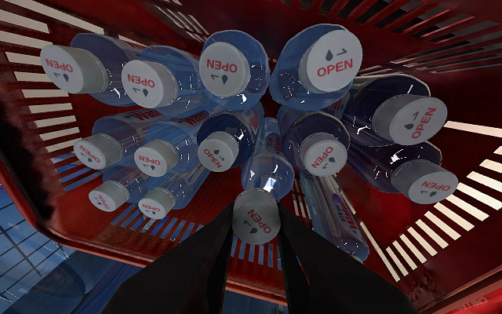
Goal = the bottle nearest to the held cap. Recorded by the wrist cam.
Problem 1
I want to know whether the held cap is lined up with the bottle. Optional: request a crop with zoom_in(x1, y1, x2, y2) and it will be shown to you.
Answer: zoom_in(230, 140, 340, 250)
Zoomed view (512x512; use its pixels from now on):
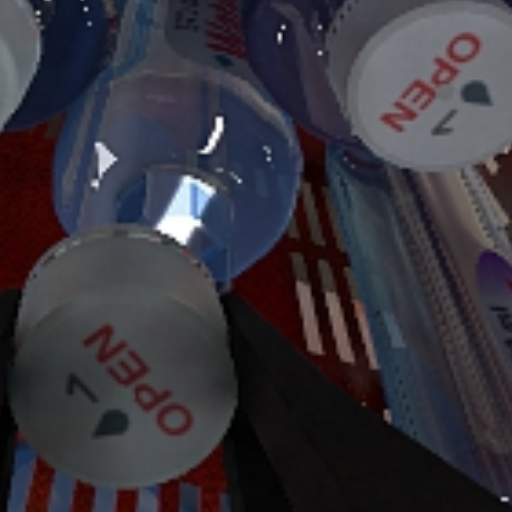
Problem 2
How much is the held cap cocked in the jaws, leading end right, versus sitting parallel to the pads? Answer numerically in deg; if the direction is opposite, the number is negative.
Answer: -1
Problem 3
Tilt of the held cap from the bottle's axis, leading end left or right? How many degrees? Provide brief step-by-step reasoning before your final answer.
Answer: Leading end at (119, 315)
10 mm back along its center line: (121, 352)
If it were straight, that would be at (113, 365)
The difference has a component of 6.9 px right
At about 6.8 px/mm, that's 6.9 / 6.8 = 1.0 mm
Its rear end leans asin(1.0 / 10) = 6° that way, so its leading end points left
So: 6 degrees left
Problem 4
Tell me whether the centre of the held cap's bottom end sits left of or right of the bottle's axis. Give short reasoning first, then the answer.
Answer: Leading end at (119, 315), bottle at (169, 266)
Gap along the axis ≈ 26.9 mm
Pushed straight on, it lands at (132, 213)
Its miss has a component of 41.0 px left
Scale that way ≈ 5.07 px/mm
Offset = 41.0 / 5.07 = 8.1 mm
So: Left
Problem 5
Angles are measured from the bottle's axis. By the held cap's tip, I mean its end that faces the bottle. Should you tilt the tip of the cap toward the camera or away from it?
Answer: toward
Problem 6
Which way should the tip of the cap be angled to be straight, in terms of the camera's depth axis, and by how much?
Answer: Toward the camera, 14°
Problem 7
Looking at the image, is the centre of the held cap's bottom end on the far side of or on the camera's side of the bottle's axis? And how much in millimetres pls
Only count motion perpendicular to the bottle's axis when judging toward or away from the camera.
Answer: 12.2 mm to the camera's side
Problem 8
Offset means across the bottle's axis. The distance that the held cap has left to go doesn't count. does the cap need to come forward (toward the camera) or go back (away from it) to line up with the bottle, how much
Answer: back, 12.2 mm
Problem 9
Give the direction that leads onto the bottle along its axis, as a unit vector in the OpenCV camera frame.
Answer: [0.12, -0.44, 0.89]
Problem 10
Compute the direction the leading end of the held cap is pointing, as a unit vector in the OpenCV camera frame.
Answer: [0.01, -0.22, 0.98]
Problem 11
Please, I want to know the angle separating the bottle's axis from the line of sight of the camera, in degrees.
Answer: 41
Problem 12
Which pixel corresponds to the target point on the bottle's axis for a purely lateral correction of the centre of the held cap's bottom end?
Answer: (164, 375)
